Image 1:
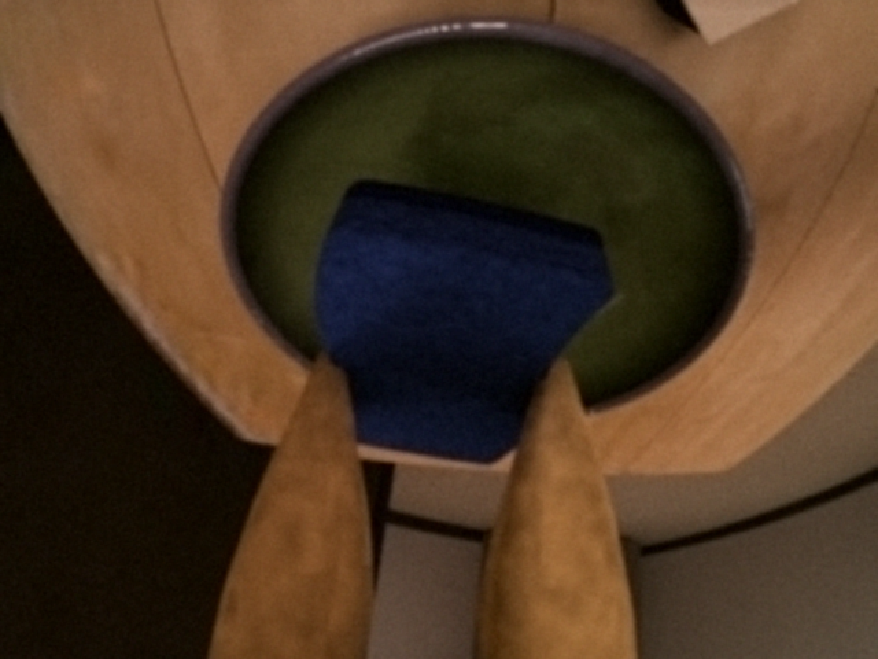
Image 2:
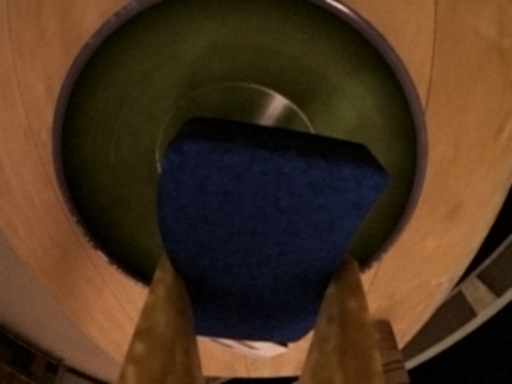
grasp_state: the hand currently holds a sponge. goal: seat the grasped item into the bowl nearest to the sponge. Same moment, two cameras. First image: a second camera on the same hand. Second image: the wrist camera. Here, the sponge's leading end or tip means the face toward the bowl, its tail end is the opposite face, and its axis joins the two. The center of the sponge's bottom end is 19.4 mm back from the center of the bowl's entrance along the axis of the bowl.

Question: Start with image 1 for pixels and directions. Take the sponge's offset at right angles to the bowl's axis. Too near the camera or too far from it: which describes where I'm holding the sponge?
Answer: Too near the camera.
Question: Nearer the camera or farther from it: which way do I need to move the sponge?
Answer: Farther from it.
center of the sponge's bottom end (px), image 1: (444, 336)
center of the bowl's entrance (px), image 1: (483, 311)
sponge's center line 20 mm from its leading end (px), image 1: (438, 387)
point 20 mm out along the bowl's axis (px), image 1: (480, 354)
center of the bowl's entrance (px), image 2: (231, 207)
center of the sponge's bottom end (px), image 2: (257, 247)
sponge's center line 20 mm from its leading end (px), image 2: (257, 283)
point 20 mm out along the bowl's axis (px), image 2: (227, 235)
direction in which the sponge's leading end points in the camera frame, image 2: [0.00, -0.56, 0.83]
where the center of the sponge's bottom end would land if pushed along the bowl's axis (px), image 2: (257, 220)
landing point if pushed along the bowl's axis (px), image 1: (450, 293)
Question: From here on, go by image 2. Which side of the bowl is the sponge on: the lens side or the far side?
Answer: the far side
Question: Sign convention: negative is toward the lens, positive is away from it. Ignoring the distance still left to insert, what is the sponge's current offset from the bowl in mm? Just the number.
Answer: 7
